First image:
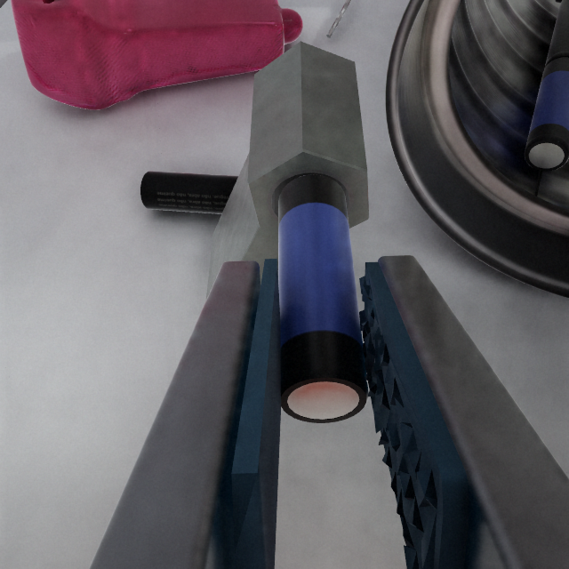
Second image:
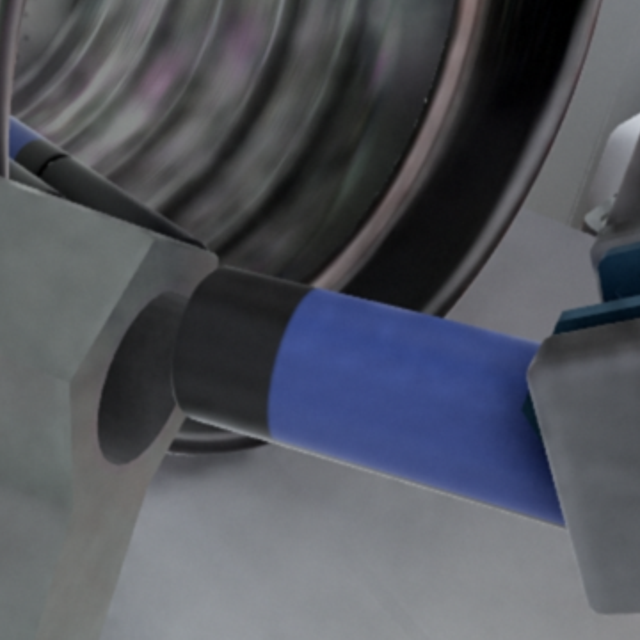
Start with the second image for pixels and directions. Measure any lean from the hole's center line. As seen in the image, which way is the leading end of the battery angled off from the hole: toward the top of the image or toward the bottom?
bottom
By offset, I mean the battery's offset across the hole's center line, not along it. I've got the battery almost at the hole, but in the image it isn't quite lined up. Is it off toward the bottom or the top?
top
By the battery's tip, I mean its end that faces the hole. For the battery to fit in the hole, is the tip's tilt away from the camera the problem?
Yes
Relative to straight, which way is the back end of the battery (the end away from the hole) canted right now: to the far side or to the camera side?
Camera side
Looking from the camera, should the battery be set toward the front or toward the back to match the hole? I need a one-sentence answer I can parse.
It should be set toward the back.
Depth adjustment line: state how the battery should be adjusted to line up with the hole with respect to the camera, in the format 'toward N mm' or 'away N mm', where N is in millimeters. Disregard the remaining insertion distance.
away 3.0 mm
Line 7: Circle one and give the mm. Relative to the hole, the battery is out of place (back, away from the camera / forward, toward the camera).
Forward, toward the camera, 3.0 mm
